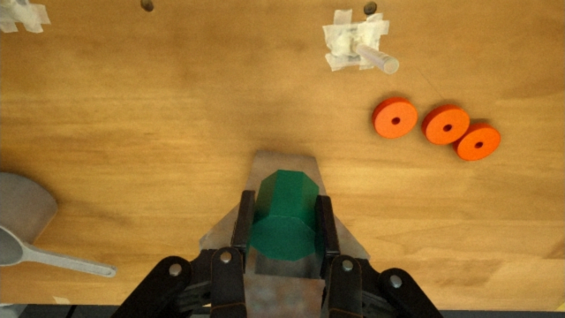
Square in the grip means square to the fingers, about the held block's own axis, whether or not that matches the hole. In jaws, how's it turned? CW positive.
+6°

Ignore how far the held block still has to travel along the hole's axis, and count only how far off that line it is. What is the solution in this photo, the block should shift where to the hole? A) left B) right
B

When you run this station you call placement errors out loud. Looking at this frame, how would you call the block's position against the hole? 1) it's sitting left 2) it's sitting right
1

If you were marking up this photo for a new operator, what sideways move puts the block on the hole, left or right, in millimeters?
Right, 3.7 mm

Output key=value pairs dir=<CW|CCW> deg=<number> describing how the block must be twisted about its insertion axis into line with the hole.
dir=CCW deg=6

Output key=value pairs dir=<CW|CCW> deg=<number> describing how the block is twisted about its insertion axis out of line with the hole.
dir=CW deg=6

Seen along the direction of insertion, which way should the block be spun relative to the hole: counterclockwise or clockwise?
It should be spun counterclockwise.

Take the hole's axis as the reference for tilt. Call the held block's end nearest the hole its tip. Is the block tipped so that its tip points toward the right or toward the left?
Its tip points toward the right.
